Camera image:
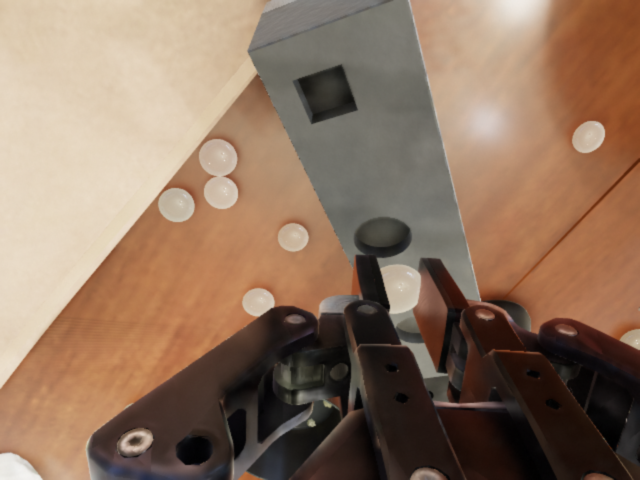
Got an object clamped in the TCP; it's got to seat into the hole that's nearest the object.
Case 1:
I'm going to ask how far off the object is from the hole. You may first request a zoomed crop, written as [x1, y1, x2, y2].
[310, 180, 460, 330]
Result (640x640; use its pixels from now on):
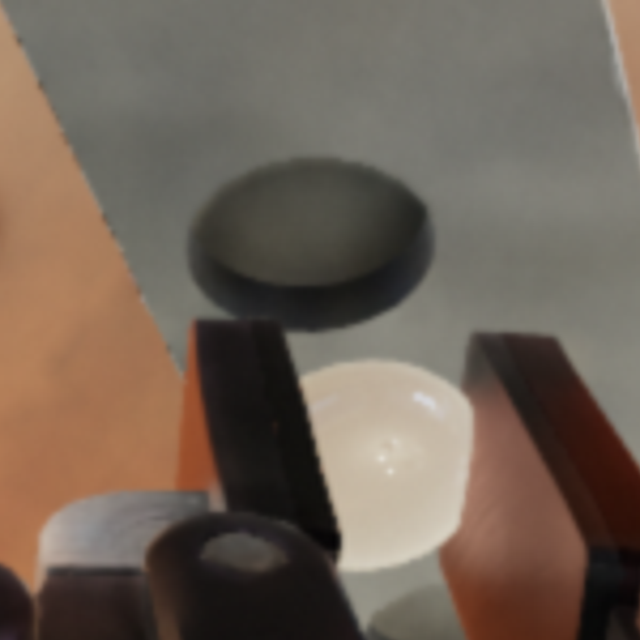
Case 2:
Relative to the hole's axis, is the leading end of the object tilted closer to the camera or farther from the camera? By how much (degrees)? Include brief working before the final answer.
If it were straight, the object would be seen about 49° from end-on
It's seen about 44° from end-on
Its tail end leans 49 - 44 = 5° closer to the camera, so its leading end points farther from the camera
=> farther, 5°
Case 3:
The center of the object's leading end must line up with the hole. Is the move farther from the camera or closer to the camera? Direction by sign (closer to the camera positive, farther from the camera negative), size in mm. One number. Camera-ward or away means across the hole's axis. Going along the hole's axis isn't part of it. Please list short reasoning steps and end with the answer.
Leading end at (357,430), hole at (309,248)
Gap along the axis ≈ 23.7 mm
Pushed straight in, it lands at (344,229)
Its miss has a component of 17.1 px closer to the camera
Scale that way ≈ 7.94 px/mm
Offset = 17.1 / 7.94 = 2.2 mm
=> -2.2
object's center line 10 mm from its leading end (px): (373,518)
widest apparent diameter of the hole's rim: 250 px
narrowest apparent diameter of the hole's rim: 173 px
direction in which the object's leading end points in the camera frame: [-0.01, -0.62, 0.79]
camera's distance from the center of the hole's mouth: 19.1 cm
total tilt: 8°
